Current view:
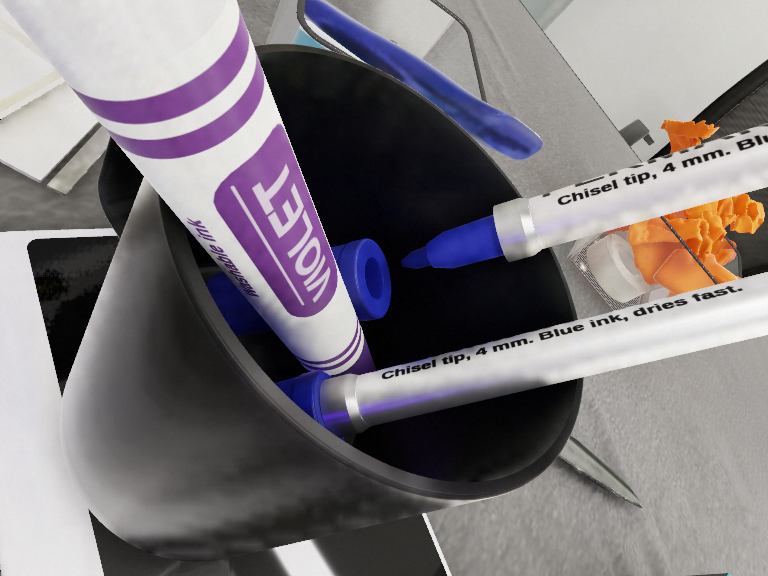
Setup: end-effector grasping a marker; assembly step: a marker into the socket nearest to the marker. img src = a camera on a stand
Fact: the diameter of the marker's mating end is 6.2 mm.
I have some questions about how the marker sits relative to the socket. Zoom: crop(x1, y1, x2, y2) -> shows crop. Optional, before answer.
crop(340, 160, 560, 380)
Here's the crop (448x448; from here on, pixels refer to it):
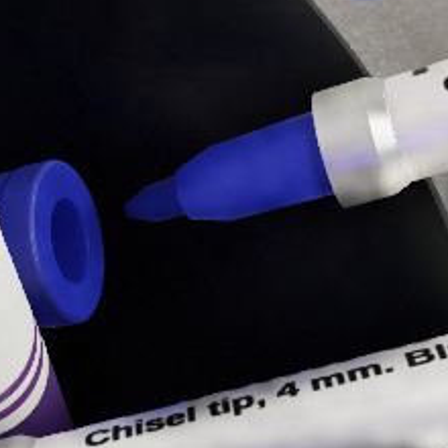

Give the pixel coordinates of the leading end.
(126,211)

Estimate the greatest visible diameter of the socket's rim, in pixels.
82 px

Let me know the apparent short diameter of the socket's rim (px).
34 px

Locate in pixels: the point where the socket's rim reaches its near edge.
(53,244)

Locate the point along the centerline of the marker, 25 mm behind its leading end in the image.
(349,146)

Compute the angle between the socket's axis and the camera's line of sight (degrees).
65°

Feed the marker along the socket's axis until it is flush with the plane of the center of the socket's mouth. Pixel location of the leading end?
(61,223)

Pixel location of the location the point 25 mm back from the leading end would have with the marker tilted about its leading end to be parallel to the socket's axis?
(354,170)

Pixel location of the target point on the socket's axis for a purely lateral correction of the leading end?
(135,230)

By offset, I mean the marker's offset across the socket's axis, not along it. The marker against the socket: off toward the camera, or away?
toward the camera

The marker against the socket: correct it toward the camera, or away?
away
